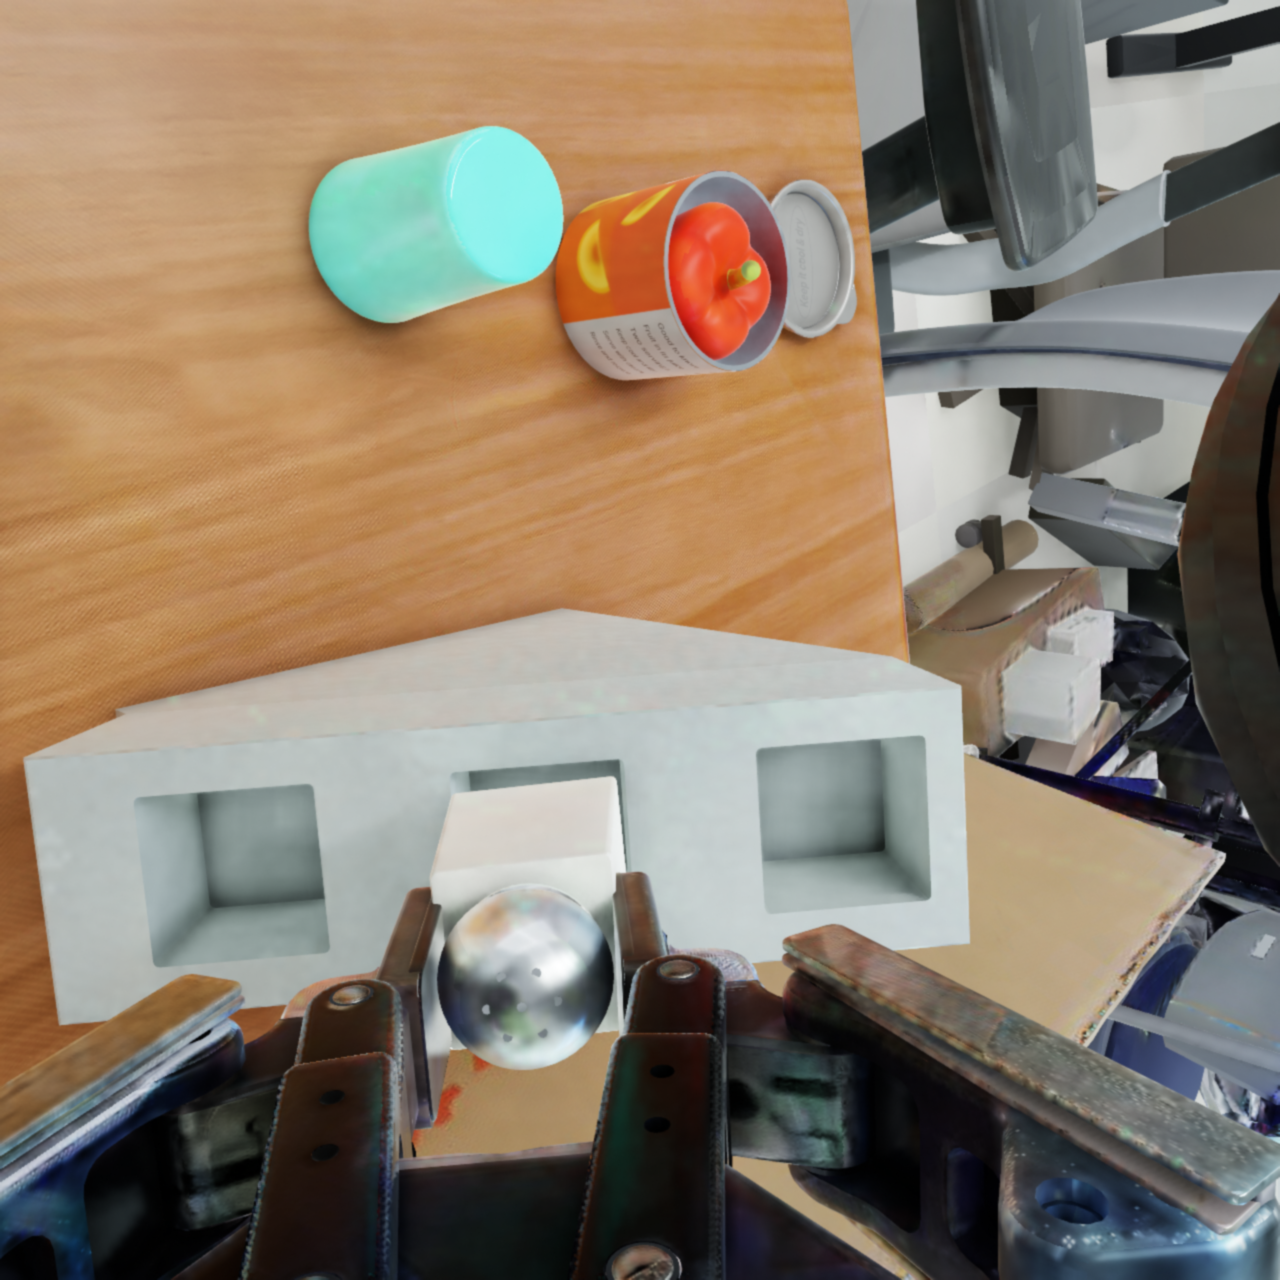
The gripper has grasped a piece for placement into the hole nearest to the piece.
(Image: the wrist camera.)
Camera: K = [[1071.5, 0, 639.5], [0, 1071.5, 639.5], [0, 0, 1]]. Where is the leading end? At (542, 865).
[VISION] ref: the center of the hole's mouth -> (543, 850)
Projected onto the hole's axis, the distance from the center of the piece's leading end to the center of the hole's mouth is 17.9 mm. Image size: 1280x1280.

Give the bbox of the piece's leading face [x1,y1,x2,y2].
[450, 775, 632, 956]

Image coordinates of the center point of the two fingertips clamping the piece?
(533, 933)

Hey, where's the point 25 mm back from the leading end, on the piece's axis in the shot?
(537, 898)

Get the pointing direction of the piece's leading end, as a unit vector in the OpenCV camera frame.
[-0.06, -0.03, 1.00]

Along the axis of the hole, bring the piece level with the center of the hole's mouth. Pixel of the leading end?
(544, 840)

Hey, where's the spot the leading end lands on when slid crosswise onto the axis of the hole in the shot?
(540, 876)

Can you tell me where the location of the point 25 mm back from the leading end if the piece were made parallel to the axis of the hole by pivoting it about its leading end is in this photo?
(538, 908)

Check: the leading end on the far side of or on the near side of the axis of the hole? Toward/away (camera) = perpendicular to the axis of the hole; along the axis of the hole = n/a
Near side

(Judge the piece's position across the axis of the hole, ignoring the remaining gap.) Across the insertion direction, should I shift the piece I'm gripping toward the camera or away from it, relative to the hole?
I should shift it away from the camera.

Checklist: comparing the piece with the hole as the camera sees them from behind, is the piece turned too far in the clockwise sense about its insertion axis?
No

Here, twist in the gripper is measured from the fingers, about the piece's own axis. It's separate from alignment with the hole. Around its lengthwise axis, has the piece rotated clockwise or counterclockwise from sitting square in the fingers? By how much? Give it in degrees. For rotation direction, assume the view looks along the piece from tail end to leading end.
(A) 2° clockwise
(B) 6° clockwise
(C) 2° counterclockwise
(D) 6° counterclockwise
C

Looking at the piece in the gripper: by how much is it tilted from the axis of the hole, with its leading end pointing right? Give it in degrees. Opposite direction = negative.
1

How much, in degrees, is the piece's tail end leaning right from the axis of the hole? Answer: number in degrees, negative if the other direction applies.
-1

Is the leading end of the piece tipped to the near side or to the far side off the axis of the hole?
Far side

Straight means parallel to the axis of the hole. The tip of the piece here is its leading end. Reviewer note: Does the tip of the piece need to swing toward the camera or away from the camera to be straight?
The tip needs to swing 4° toward the camera.
